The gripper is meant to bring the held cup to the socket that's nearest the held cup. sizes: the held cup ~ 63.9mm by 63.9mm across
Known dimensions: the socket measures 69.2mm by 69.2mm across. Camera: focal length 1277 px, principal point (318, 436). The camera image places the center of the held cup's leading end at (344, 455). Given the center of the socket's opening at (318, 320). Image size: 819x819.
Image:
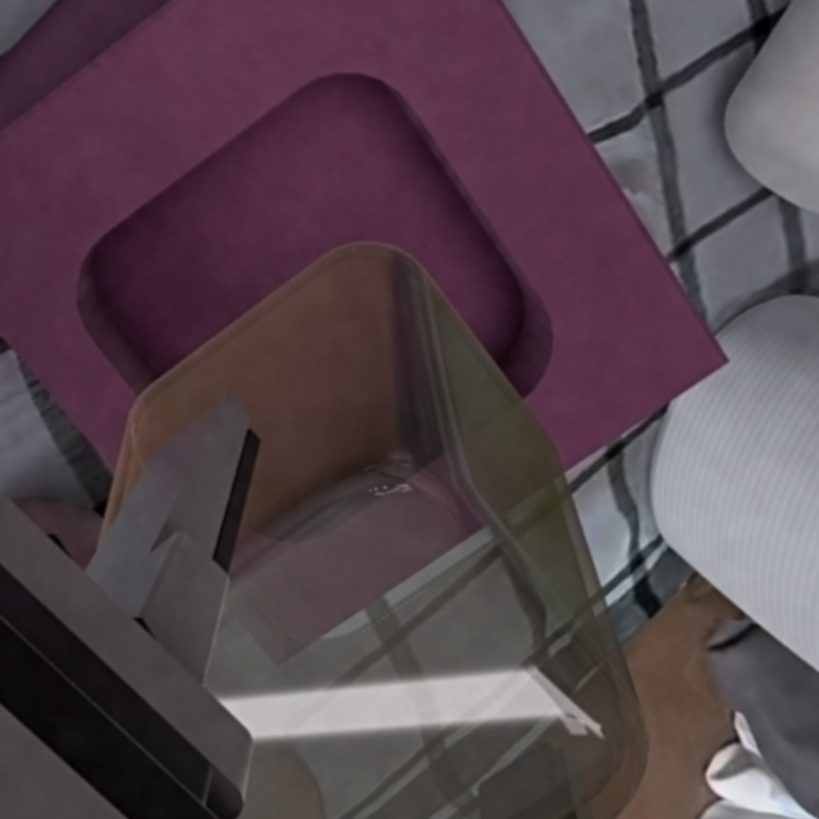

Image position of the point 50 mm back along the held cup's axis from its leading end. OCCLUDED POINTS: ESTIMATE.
(350, 581)
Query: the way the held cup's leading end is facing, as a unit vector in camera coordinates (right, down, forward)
[0.00, -0.35, 0.94]
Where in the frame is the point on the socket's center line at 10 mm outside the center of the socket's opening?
(322, 333)
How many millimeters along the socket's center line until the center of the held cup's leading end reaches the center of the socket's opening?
Can't tell exactly from nearly end-on: probably 0 to 7 mm. A side view would settle it.
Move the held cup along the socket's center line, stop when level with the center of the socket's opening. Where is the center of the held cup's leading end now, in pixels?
(342, 448)
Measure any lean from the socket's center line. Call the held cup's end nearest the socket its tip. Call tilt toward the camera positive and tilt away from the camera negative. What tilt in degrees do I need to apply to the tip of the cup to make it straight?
-2°
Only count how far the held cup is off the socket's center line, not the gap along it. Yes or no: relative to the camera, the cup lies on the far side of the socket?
Yes
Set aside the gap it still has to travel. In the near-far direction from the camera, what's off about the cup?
It's too far from the camera.
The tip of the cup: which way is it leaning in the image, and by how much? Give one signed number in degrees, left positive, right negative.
-4°
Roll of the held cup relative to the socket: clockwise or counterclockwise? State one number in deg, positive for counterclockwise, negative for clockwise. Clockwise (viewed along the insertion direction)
2
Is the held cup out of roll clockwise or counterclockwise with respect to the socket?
counterclockwise
